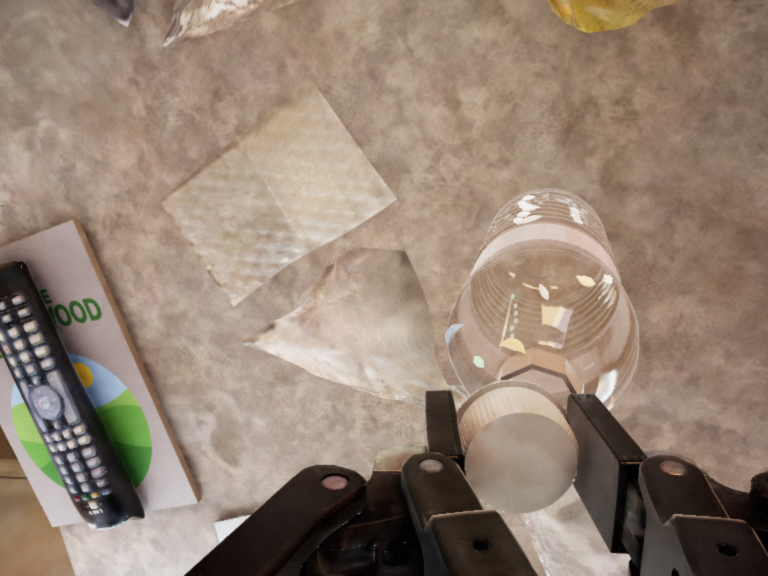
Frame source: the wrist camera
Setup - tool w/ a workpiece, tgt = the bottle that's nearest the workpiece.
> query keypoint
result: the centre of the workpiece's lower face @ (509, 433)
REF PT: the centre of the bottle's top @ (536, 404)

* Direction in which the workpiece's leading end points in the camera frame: [0.02, -0.24, 0.97]
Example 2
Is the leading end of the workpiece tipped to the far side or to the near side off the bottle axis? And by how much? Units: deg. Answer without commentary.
Far side, 5°
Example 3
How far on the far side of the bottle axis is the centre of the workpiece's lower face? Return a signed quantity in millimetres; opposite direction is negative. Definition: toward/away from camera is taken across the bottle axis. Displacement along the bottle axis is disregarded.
2.9
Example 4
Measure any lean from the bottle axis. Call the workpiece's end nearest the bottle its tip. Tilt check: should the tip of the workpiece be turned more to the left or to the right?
right
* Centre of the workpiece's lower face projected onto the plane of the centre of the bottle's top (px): (512, 410)
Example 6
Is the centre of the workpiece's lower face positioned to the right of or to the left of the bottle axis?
Left
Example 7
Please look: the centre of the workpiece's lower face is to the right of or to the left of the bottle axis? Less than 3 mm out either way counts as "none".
Left
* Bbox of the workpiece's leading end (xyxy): [451, 379, 568, 485]
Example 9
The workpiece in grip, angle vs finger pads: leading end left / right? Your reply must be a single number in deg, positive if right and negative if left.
0
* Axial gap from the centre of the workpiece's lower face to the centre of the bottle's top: 12.4 mm
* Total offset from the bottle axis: 6.8 mm
